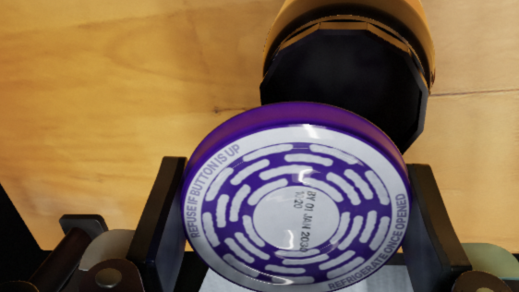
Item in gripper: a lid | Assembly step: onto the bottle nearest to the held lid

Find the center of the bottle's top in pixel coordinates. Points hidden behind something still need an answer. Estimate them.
(340, 108)
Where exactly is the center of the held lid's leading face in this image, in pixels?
(295, 199)
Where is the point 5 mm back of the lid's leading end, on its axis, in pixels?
(295, 211)
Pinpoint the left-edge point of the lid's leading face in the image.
(182, 190)
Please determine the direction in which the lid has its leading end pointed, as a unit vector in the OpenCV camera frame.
[0.00, -0.53, 0.85]
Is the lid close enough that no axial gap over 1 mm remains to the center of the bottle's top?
No
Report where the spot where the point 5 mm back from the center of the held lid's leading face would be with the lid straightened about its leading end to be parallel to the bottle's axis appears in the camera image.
(292, 211)
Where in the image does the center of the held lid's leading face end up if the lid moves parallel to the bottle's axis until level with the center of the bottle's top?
(311, 130)
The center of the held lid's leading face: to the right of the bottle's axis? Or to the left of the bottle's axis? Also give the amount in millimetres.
8.9 mm left
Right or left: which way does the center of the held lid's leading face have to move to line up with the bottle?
Right
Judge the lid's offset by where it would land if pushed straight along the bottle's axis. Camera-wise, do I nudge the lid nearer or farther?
nearer
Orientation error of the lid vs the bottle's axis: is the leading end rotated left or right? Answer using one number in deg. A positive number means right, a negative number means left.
-10
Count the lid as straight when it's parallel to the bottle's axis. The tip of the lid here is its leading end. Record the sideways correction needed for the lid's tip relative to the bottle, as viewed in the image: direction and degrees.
Right, 10°
